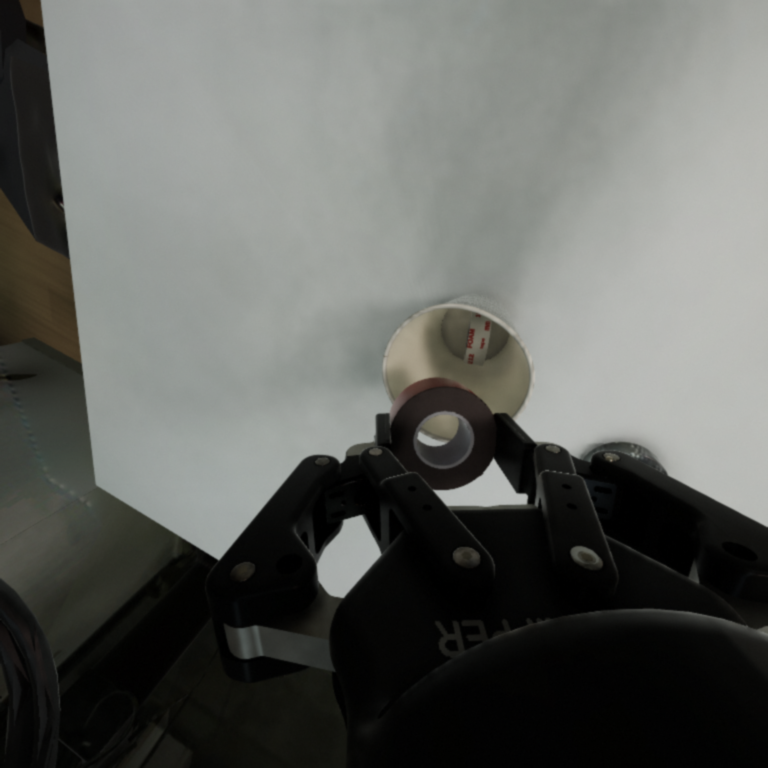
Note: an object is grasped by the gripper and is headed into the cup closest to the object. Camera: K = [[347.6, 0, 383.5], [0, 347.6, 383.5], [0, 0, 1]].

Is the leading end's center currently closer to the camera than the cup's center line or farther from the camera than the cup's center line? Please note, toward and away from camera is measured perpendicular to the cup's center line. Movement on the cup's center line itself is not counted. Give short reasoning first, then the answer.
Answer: Leading end at (435, 424), cup at (452, 378)
Gap along the axis ≈ 24.2 mm
Pushed straight in, it lands at (443, 406)
Its miss has a component of 29.1 px farther from the camera
Scale that way ≈ 1.51 px/mm
Offset = 29.1 / 1.51 = 19.3 mm
Final answer: Farther
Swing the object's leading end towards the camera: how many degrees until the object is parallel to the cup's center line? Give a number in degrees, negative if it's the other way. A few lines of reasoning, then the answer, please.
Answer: Leading end at (435, 424)
20 mm back along its center line: (442, 437)
If it were straight, that would be at (427, 443)
The difference has a component of 9.8 px closer to the camera
At about 1.69 px/mm, that's 9.8 / 1.69 = 5.8 mm
Its back end leans asin(5.8 / 20) = 17° that way, so its leading end points farther from the camera
Final answer: 17
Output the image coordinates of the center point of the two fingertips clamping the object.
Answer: (440, 427)
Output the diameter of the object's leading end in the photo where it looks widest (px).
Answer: 96
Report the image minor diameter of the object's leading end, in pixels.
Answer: 90
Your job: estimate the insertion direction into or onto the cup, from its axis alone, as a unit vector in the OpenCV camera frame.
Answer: [0.33, -0.36, 0.87]
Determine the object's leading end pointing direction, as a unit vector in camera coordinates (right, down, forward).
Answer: [-0.01, -0.19, 0.98]
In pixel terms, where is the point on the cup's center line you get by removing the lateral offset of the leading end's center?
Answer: (445, 394)
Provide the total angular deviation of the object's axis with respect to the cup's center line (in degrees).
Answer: 23
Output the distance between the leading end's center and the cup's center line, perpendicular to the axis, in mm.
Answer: 19.4
